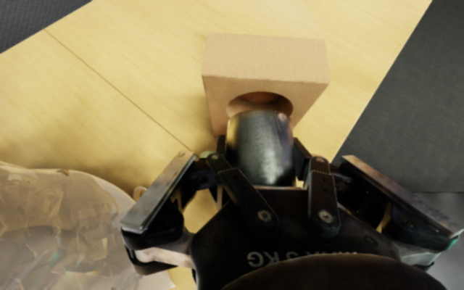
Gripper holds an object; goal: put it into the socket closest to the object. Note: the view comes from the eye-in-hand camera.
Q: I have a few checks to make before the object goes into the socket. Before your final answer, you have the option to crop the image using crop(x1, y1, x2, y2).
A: crop(170, 50, 340, 220)
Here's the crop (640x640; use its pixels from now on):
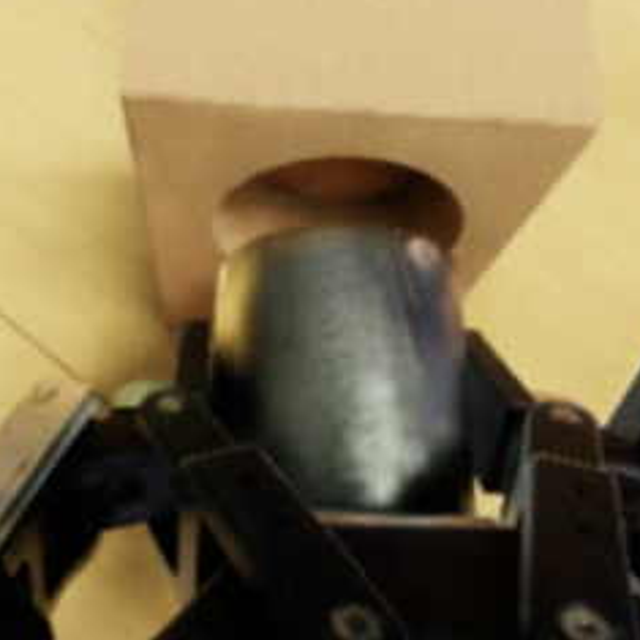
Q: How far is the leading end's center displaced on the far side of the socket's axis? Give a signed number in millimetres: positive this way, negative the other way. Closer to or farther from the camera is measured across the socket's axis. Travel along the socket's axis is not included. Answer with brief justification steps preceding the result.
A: Leading end at [336, 270], socket at [334, 233]
Gap along the axis ≈ 8.1 mm
Pushed straight in, it lands at [336, 240]
Its miss has a component of 6.5 px farther from the camera
Scale that way ≈ 2.09 px/mm
Offset = 6.5 / 2.09 = 3.1 mm
Answer: +3.1
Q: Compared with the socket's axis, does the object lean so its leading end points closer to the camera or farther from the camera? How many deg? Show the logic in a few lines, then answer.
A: If it were straight, the object would be seen about 63° from end-on
It's seen about 69° from end-on
Its tail end leans 69 - 63 = 6° farther from the camera, so its leading end points closer to the camera
Answer: Closer, 6 deg
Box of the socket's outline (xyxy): [212, 157, 463, 288]
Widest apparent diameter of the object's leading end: 233 px
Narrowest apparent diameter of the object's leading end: 88 px
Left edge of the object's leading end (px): [221, 270]
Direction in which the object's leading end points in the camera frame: [0.05, -0.97, 0.24]
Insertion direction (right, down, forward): [0.06, -0.94, 0.34]
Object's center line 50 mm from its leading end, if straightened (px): [333, 476]
